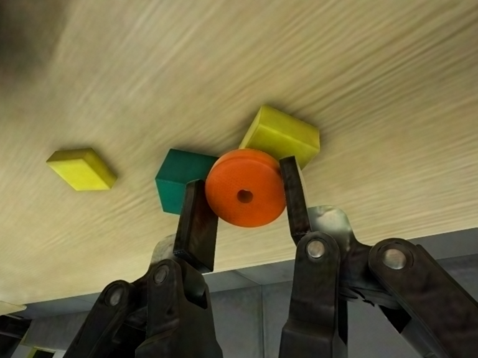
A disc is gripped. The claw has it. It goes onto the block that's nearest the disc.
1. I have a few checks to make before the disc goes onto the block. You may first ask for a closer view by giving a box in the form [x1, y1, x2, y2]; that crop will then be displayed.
[150, 60, 390, 300]
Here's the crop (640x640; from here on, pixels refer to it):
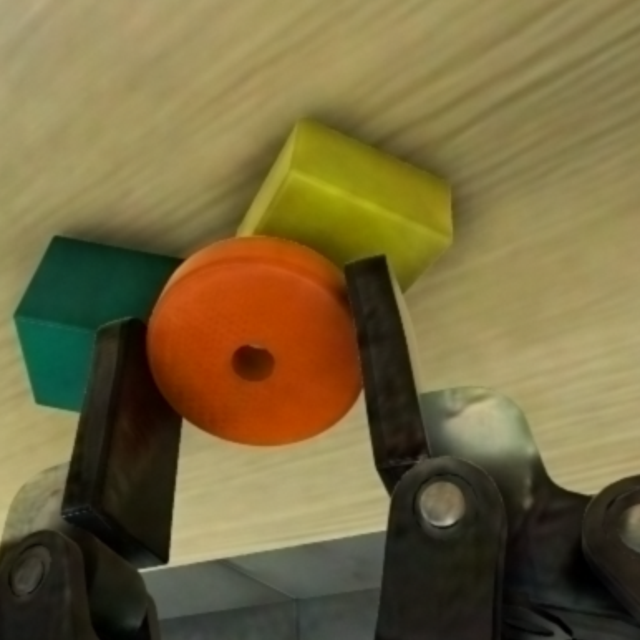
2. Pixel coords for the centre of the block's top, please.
(330, 266)
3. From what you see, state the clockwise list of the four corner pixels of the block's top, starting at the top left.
(290, 170), (456, 242), (362, 343), (221, 287)
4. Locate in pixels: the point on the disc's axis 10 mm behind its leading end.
(254, 361)
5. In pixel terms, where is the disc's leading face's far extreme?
(251, 412)
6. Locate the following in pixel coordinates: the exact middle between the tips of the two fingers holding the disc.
(256, 316)
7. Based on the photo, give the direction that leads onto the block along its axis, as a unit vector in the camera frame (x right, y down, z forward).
[0.17, -0.75, 0.64]
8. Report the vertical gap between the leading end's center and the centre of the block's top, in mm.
12.4
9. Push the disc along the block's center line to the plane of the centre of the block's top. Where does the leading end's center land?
(270, 279)
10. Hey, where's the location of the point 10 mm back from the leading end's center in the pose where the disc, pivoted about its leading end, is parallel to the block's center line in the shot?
(252, 375)
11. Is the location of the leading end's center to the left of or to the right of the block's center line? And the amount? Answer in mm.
10.5 mm left
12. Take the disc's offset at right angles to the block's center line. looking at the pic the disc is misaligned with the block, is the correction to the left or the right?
to the right
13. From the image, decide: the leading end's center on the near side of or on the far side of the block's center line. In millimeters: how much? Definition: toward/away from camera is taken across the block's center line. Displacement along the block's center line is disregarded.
5.7 mm to the far side
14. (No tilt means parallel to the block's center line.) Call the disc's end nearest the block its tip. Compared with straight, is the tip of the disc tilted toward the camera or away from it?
The tip is tilted 19° away from the camera.
